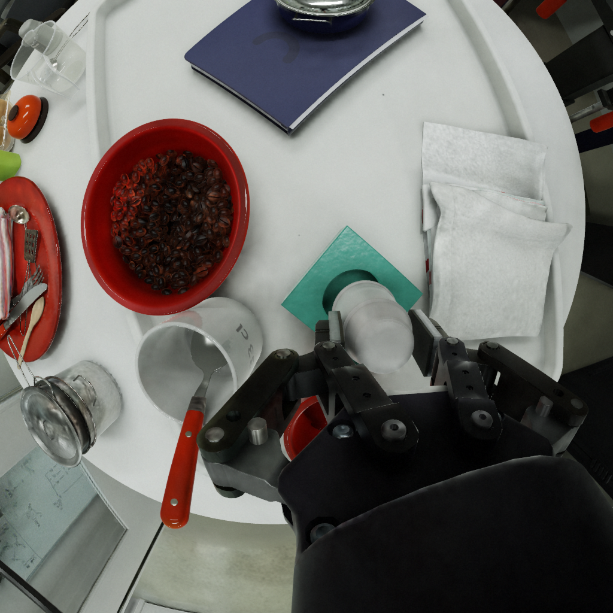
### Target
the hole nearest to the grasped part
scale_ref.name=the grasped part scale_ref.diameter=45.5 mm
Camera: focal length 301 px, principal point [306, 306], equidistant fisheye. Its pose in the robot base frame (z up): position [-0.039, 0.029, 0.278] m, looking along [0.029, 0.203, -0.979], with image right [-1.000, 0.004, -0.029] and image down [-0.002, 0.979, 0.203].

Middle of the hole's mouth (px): [356, 303]
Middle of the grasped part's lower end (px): [364, 313]
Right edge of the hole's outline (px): [389, 303]
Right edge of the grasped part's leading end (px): [396, 313]
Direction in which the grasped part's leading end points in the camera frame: [0.04, -0.20, 0.98]
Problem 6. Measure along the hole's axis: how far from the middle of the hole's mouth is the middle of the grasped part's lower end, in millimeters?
Hard to tell when looking along the axis: probably 3 to 26 mm. A side view would settle it.
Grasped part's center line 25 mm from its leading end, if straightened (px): [371, 322]
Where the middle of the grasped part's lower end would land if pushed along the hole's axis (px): [360, 307]
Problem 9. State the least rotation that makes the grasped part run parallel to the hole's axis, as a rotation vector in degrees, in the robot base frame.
[0, -1, 0]
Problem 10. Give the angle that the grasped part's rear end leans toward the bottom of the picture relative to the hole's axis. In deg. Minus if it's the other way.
0
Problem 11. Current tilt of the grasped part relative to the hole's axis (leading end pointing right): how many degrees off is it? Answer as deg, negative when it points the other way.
1
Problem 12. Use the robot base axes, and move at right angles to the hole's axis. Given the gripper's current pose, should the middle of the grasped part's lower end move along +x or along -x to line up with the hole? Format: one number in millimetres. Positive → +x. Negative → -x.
3.2
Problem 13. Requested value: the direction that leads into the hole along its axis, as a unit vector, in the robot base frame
[0.00, 0.00, -1.00]
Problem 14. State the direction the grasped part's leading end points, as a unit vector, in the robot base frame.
[-0.02, 0.00, -1.00]
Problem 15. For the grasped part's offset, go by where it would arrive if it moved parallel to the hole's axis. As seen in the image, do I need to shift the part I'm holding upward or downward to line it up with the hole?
upward
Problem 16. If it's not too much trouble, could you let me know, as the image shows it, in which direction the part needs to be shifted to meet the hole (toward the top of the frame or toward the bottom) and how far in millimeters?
Toward the top of the frame, 2.6 mm
